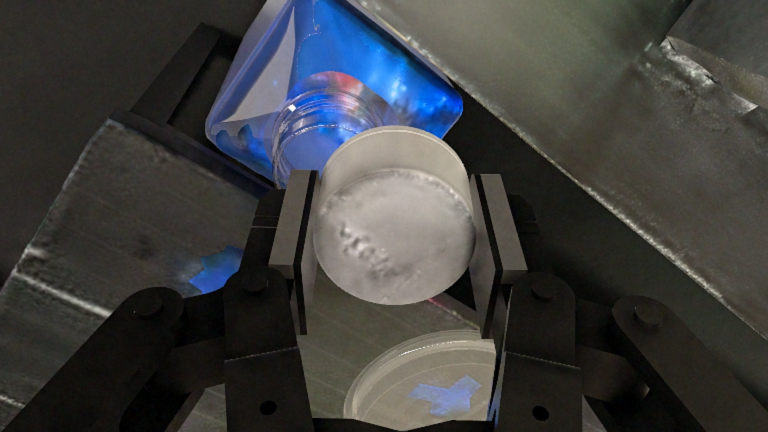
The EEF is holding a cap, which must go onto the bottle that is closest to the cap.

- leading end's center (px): (394, 195)
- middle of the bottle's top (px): (329, 175)
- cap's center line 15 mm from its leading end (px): (394, 224)
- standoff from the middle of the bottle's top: 17.7 mm
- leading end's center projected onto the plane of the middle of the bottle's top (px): (387, 166)

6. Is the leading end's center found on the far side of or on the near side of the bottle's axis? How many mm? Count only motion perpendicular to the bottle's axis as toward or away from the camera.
0.4 mm to the near side

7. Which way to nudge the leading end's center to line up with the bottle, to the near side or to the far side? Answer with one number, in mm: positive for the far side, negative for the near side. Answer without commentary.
0.4

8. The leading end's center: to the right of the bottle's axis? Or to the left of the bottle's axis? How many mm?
17.3 mm right

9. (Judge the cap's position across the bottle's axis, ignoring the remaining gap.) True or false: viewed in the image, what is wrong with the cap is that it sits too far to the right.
True
